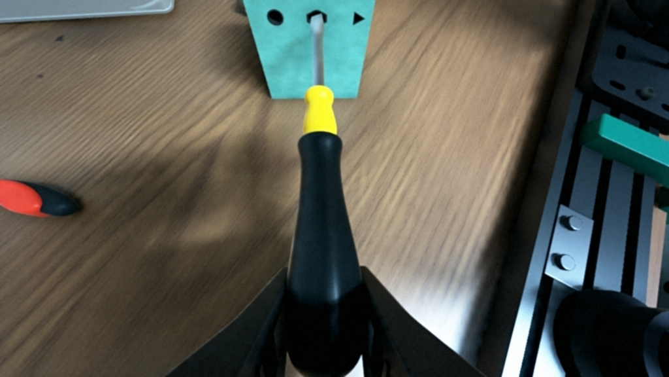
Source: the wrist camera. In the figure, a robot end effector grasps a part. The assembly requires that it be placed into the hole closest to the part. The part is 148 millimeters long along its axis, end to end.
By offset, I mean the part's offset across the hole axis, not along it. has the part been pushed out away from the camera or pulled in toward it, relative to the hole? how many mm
pulled in toward the camera, 7 mm
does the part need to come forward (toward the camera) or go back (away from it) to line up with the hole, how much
back, 7 mm
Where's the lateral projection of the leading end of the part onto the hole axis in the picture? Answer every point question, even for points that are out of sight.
(317, 29)
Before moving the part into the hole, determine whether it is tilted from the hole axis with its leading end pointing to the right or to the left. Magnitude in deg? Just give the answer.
right, 0.2 degrees
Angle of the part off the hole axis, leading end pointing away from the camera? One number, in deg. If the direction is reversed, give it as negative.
-1.9
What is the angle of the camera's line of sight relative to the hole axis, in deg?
35.3 degrees
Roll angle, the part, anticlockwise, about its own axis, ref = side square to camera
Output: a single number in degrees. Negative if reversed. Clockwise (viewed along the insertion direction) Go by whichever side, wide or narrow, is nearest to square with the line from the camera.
+19.4
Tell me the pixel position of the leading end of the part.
(316, 15)
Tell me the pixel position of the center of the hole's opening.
(316, 18)
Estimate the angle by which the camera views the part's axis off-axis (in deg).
36.8 degrees
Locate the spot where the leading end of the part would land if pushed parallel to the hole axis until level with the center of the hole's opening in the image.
(316, 3)
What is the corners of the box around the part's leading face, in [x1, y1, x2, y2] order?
[311, 12, 322, 18]
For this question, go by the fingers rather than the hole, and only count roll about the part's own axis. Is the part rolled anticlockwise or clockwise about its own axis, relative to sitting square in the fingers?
anticlockwise
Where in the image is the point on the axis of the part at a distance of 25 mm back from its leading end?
(317, 56)
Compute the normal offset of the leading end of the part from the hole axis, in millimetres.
7 mm
